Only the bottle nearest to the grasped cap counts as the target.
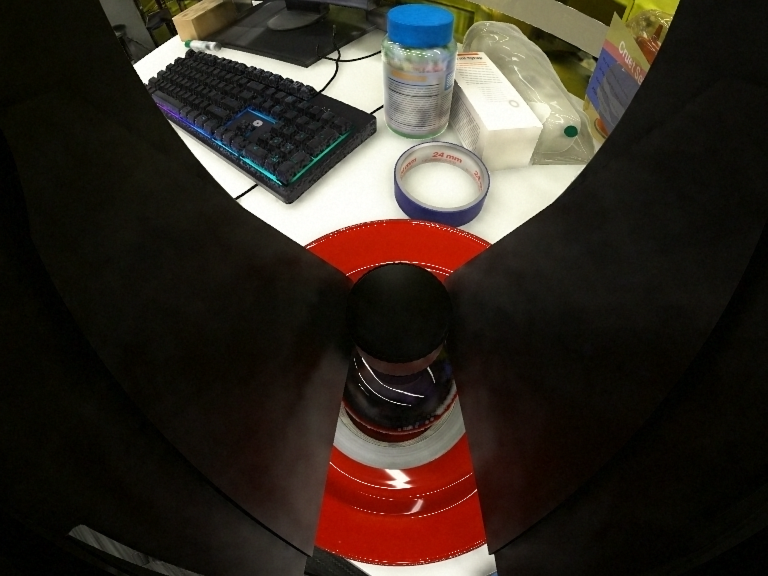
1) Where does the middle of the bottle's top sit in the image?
x=398, y=353
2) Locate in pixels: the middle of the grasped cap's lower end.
x=399, y=331
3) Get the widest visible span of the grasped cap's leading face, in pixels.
91 px
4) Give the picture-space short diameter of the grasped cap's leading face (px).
86 px
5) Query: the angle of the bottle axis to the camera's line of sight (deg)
12°
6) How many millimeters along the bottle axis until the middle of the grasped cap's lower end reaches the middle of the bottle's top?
Hard to tell from nearly end-on: probably 12 to 25 mm. A side view would help.
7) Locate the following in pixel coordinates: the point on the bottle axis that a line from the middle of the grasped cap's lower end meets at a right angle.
x=399, y=340
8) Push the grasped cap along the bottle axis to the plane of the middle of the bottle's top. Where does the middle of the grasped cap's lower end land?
x=398, y=346
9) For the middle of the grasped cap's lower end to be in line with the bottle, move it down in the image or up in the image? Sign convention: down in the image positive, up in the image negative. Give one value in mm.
3
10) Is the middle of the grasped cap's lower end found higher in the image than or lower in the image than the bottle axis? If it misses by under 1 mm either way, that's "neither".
higher
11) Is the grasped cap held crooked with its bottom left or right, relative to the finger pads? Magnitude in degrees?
0°
